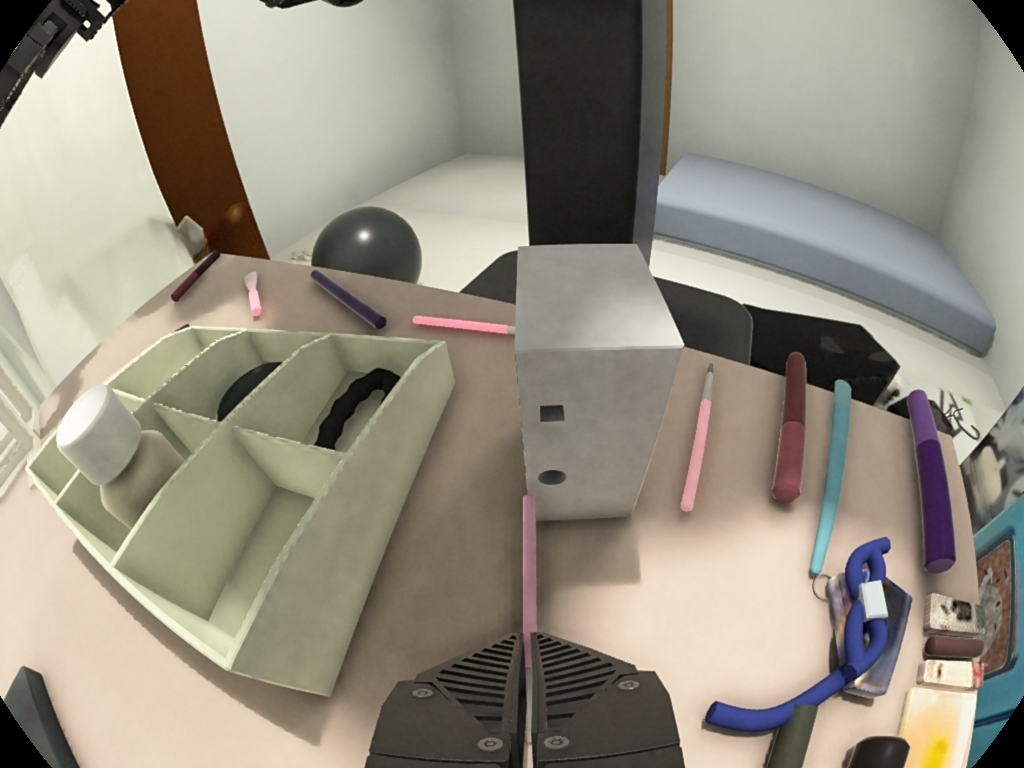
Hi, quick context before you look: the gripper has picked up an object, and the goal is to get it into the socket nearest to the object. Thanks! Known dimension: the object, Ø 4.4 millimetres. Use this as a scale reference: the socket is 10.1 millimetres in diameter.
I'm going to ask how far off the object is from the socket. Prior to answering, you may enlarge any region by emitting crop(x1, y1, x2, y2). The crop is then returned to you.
crop(460, 460, 610, 610)
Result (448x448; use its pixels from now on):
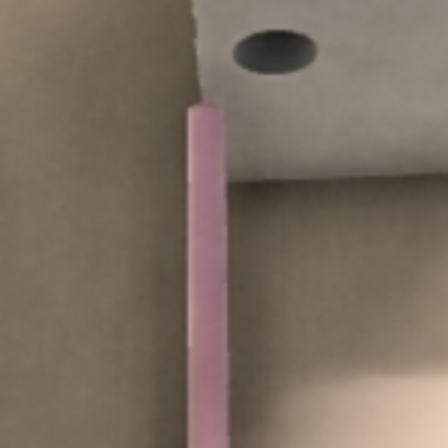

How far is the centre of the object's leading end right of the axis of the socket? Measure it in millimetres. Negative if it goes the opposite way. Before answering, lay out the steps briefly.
Leading end at (206, 105), socket at (275, 53)
Gap along the axis ≈ 2.4 mm
Pushed straight in, it lands at (206, 88)
Its miss has a component of 69.9 px left
Scale that way ≈ 8.3 px/mm
Offset = 69.9 / 8.3 = 8.4 mm
So: -8.4

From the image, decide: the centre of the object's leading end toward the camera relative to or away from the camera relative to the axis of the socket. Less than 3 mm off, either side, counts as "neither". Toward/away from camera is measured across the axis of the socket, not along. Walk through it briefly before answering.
Leading end at (206, 105), socket at (275, 53)
Gap along the axis ≈ 2.4 mm
Pushed straight in, it lands at (206, 88)
Its miss has a component of 34.2 px away from the camera
Scale that way ≈ 4.24 px/mm
Offset = 34.2 / 4.24 = 8.1 mm
So: Away

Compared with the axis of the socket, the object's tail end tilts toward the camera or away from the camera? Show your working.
If it were straight, the object would be seen about 60° from end-on
It's seen about 75° from end-on
Its tail end leans 75 - 60 = 15° away from the camera, so its leading end points toward the camera
So: Away

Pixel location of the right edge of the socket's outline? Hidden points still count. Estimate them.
(318, 51)

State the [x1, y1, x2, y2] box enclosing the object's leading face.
[188, 100, 223, 109]

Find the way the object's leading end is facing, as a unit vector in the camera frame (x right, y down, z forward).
[0.00, -0.86, 0.51]

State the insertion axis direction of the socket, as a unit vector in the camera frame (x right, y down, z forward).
[0.03, -0.71, 0.71]
